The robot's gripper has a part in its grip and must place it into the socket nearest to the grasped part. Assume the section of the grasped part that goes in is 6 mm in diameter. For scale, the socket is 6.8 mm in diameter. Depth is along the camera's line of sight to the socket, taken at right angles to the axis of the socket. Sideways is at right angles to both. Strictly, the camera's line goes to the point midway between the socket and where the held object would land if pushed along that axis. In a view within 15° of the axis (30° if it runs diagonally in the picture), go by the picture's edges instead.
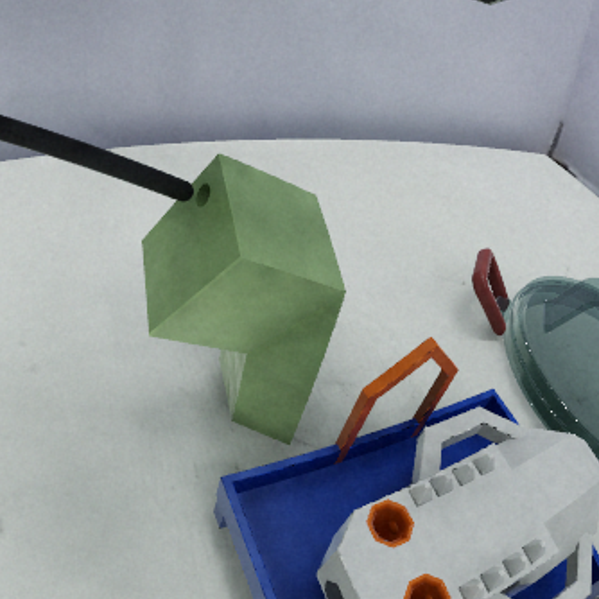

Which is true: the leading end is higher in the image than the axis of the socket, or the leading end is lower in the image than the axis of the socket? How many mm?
lower, 0.8 mm
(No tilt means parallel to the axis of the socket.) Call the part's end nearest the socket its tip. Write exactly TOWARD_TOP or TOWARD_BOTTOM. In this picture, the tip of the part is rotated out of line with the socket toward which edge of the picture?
TOWARD_BOTTOM
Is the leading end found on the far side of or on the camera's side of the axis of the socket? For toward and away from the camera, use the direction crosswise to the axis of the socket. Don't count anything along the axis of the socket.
far side
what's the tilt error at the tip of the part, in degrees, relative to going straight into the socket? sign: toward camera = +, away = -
-1.8°
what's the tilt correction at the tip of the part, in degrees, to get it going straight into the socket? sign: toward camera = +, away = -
+1.8°
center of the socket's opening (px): (203,195)
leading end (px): (191,194)
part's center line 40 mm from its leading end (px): (55,145)
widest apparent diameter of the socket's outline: 25 px
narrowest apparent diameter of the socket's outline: 12 px
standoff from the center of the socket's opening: 2.0 mm
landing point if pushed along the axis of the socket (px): (197,196)
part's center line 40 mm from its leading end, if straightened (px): (52,151)
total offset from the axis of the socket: 2.7 mm
